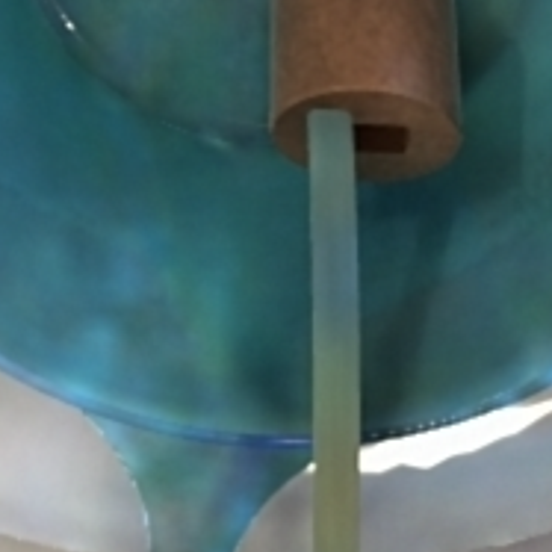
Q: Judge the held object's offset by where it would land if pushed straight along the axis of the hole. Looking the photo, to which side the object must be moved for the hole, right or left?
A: Right
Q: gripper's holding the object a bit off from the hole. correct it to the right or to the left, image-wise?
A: to the right
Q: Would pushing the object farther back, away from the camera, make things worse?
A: No
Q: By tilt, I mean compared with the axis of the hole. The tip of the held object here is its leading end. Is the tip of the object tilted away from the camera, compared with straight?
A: No
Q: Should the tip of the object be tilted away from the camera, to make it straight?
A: Yes
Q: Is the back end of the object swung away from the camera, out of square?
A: Yes
